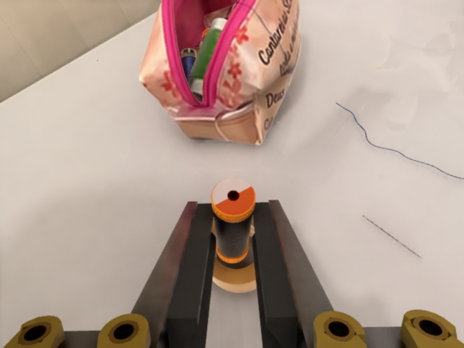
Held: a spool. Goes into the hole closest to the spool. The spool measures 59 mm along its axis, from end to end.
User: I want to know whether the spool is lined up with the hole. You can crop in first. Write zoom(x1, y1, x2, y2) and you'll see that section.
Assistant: zoom(140, 170, 280, 310)
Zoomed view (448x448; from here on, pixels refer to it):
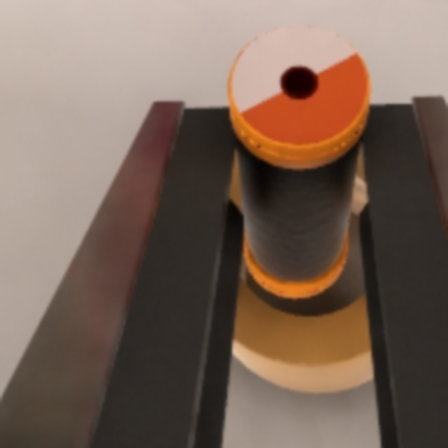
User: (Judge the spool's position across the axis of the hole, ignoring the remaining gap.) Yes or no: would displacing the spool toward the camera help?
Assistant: No
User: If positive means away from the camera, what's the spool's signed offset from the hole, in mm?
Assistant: -2.8 mm
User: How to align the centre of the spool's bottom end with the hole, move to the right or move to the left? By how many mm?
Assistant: 2.7 mm right
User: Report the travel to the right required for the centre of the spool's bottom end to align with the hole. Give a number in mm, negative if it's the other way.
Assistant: +2.7
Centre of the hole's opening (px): (308, 235)
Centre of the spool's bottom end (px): (295, 248)
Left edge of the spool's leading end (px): (245, 259)
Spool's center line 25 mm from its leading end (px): (296, 190)
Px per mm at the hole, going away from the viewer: 5.4
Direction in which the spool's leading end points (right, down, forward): [-0.01, 0.55, 0.84]
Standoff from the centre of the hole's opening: 2.7 mm
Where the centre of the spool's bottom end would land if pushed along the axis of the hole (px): (296, 253)
